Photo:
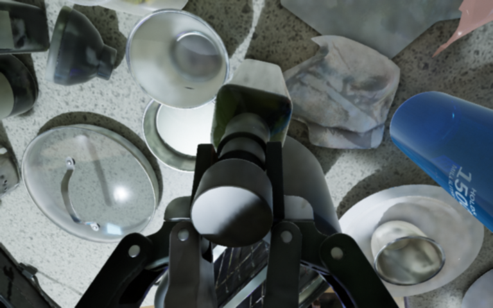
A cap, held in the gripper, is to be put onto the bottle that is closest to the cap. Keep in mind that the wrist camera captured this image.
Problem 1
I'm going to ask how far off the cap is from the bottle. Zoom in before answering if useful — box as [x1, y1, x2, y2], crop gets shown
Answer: [160, 120, 290, 250]
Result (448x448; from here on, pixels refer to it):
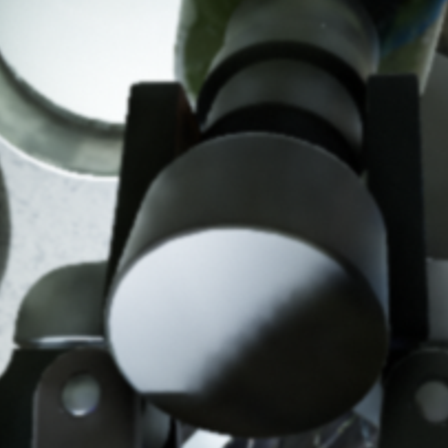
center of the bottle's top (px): (274, 181)
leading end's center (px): (263, 233)
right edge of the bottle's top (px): (358, 199)
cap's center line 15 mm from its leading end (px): (249, 315)
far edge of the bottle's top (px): (259, 252)
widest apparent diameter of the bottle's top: 171 px
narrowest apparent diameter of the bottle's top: 148 px
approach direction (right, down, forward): [0.08, -0.41, 0.91]
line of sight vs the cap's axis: 37°
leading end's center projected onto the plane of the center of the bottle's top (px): (278, 160)
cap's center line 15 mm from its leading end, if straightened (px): (247, 306)
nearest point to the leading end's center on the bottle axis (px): (258, 256)
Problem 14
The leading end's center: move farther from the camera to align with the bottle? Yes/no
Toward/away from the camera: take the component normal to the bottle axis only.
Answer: yes
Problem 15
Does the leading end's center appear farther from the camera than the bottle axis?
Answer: no
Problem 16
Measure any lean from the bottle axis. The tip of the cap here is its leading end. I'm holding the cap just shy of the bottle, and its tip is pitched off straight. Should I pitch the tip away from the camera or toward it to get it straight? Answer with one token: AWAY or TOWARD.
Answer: AWAY
